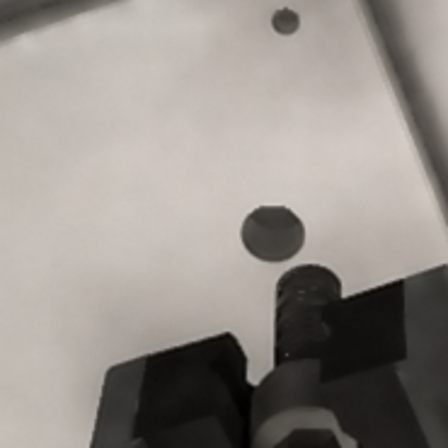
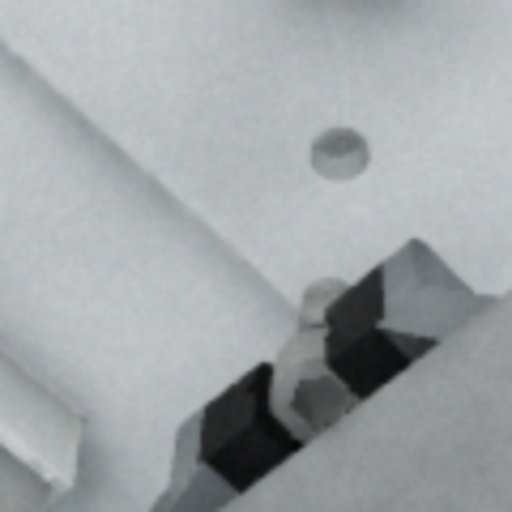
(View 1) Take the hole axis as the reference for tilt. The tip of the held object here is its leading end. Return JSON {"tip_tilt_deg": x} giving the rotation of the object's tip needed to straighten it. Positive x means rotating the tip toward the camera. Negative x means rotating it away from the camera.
{"tip_tilt_deg": -7}

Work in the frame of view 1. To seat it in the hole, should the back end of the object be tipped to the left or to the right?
left

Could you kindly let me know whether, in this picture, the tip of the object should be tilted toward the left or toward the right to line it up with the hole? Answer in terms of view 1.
The tip should be tilted toward the right.

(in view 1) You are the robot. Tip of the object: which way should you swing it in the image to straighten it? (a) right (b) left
a

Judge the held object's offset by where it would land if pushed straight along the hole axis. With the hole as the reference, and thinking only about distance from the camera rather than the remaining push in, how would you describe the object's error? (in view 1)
Closer to the camera than the target

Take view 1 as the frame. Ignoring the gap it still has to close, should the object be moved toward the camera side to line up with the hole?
No

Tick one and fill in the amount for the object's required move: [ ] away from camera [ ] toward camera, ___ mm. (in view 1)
Away from camera, 8.4 mm

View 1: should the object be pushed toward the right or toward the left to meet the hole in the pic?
toward the left

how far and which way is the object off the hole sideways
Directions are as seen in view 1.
5.3 mm right

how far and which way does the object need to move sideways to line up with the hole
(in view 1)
5.3 mm left
